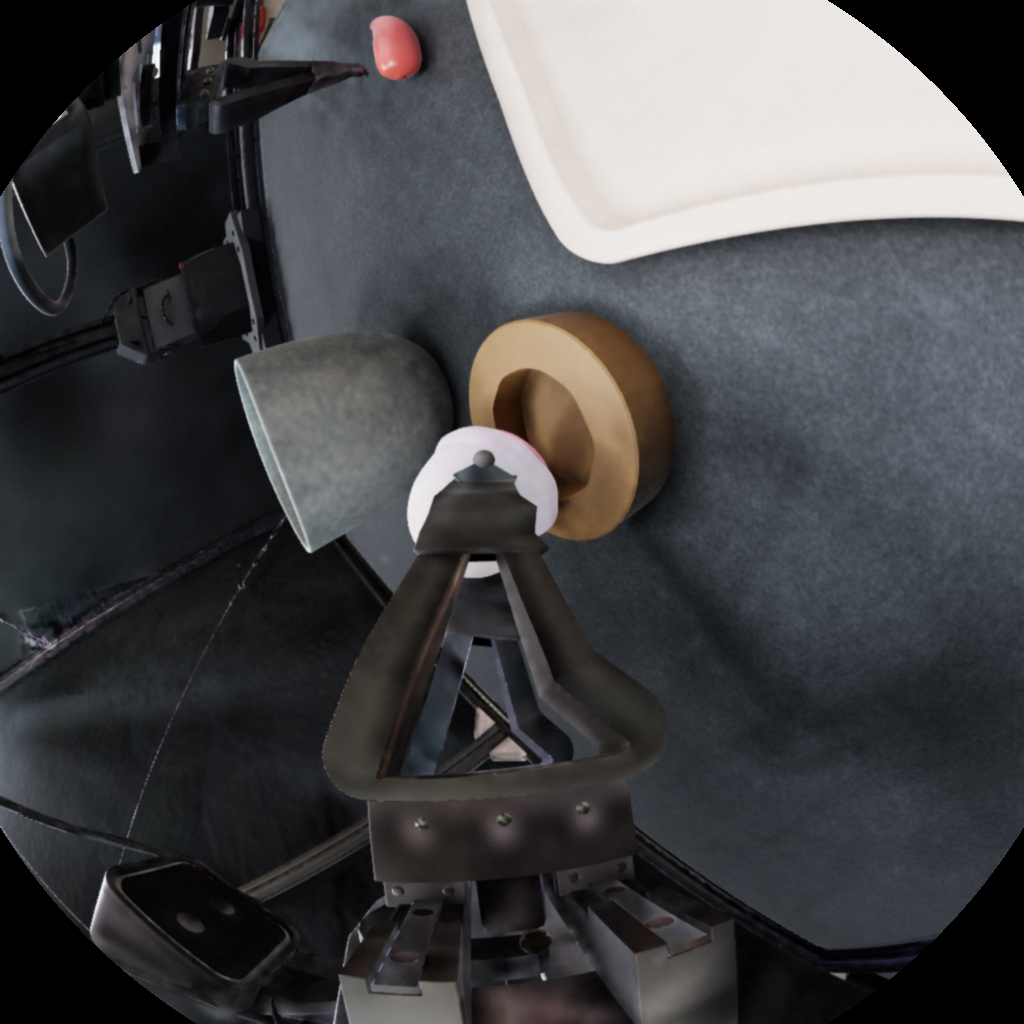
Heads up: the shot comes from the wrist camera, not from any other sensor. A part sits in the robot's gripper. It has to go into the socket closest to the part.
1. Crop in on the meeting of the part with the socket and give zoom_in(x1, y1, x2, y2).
zoom_in(410, 350, 660, 600)
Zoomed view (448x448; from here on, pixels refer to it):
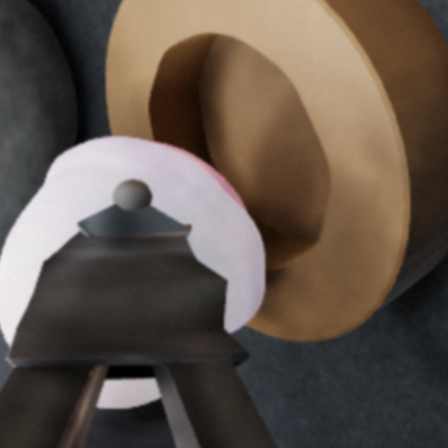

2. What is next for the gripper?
Swing the part's rear end 22 degrees toward the top of the picture and 7 degrees further from the camera, pivoting on its leading end. Move the part 4.3 mm toward the top of the picture and 11.5 mm nearer to the camera. Then guide it straight in.

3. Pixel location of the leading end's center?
[177, 205]

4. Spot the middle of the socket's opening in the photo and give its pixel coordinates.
[230, 156]

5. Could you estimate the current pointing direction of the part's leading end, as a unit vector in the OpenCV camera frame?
[0.47, -0.71, 0.53]

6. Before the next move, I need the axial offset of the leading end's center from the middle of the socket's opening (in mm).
8.1

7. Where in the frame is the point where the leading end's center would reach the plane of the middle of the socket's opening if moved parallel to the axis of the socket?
[207, 191]
